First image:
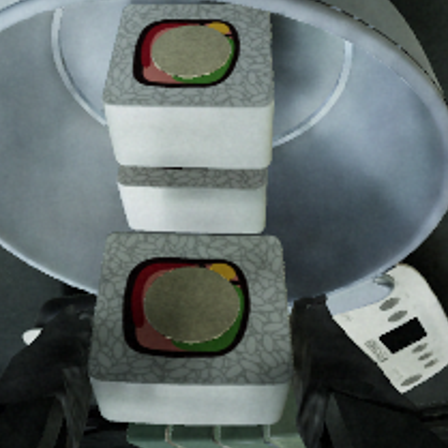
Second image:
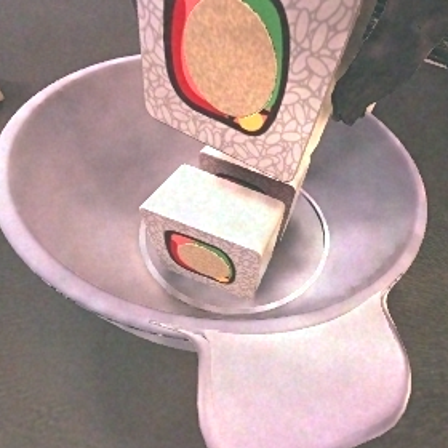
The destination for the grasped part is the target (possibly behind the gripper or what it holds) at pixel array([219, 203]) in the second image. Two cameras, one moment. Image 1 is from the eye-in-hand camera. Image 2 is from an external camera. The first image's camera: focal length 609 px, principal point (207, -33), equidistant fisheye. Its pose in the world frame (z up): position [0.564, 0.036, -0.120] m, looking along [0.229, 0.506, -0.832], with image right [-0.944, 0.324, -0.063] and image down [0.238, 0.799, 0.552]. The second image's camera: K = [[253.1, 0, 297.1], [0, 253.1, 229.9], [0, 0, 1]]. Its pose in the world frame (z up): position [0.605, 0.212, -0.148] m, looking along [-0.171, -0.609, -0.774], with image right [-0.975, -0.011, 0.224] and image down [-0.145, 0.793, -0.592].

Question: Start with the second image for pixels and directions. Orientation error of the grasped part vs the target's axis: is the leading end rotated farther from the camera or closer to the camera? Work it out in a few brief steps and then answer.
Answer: If it were straight, the grasped part would be seen about 50° from end-on
It's seen about 56° from end-on
Its rear end leans 56 - 50 = 6° farther from the camera, so its leading end points closer to the camera
Final answer: closer

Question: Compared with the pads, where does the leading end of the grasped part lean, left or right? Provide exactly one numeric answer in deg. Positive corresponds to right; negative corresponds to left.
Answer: 1

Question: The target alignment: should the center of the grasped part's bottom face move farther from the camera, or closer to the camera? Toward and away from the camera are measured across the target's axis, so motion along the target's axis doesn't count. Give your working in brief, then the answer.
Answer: The second image: leading end at (244, 169), target at (219, 203)
The first image: leading end at (193, 183), target at (193, 212)
Let g be the gap along the axis, d the offset away from the second image's camera, and s the offset to the right in the second image
s ≈ 7.4 mm
In the second image it looks 11.3 mm out along the axis: 0.67 g + 0.74 d - 0.05 s = 11.3
In the first image it looks -6.9 mm out along the axis: 0.84 g - 0.47 d - 0.28 s = -6.9
Solving: g = 2.0 mm, d = 13.9 mm
Final answer: closer
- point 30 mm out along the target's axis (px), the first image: (183, 316)
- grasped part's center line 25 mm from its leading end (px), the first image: (190, 267)
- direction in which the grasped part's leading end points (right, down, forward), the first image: [0.00, -0.43, 0.90]
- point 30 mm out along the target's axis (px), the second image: (216, 107)
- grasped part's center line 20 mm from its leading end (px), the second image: (257, 111)
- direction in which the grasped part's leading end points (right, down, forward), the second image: [-0.32, 0.66, 0.68]
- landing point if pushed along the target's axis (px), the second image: (244, 174)
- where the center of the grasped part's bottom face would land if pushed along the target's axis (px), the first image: (194, 176)

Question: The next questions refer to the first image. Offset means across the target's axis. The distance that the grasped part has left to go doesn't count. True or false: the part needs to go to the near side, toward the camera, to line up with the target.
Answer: False

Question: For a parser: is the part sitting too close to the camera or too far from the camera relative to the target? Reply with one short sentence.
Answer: It is too close to the camera.
